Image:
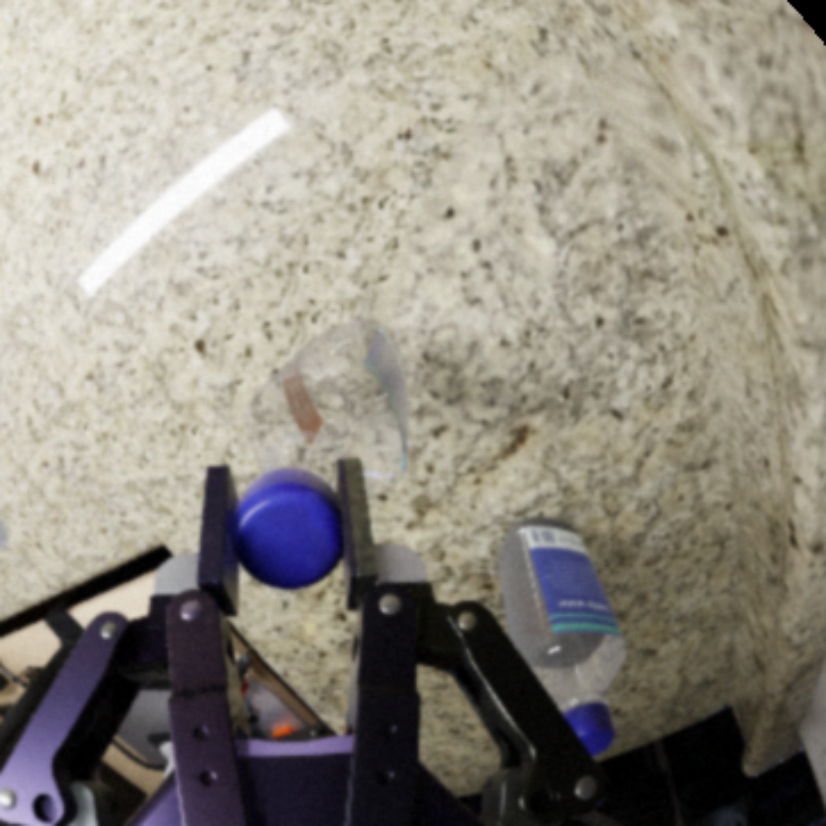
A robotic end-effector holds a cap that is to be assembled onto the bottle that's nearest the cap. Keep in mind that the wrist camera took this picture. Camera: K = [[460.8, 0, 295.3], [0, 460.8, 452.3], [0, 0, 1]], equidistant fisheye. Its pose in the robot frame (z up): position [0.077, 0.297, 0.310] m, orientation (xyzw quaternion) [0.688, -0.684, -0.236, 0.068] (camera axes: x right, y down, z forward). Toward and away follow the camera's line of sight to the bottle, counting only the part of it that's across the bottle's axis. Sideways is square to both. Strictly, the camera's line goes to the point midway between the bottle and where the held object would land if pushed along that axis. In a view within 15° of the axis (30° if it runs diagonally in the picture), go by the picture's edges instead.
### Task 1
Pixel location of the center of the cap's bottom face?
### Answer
(289, 517)

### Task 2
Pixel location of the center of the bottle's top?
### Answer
(307, 478)

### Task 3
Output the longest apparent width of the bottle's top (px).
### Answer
87

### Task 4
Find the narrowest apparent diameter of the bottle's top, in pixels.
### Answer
75

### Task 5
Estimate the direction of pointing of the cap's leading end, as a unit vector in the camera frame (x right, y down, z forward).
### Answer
[0.00, -0.23, 0.97]

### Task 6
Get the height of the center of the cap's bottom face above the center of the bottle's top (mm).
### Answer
25.9

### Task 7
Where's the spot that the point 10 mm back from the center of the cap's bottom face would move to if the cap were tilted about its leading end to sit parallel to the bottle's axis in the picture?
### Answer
(281, 536)

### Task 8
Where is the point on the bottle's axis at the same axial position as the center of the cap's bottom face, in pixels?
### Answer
(289, 518)

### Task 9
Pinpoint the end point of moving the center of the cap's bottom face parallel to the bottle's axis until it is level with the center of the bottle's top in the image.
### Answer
(308, 477)

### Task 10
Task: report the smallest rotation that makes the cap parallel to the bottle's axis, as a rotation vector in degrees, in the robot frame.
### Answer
[-14, -11, 0]

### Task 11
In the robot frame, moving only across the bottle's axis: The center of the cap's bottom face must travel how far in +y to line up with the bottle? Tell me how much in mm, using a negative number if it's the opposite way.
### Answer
0.1

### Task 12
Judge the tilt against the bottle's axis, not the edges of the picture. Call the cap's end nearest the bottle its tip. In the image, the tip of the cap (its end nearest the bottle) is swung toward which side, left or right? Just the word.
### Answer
left

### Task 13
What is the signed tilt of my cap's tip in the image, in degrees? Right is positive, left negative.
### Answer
-7.9°

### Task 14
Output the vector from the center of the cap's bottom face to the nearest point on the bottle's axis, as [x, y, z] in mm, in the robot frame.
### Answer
[-0.4, 0.1, 0.0]

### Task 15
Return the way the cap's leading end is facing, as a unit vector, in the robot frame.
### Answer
[-0.20, 0.23, -0.95]

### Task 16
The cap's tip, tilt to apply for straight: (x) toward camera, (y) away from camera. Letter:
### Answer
x

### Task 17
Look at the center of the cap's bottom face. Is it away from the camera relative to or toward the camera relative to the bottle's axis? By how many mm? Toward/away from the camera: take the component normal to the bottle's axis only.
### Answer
0.4 mm toward

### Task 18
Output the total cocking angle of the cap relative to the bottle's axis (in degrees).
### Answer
17.7
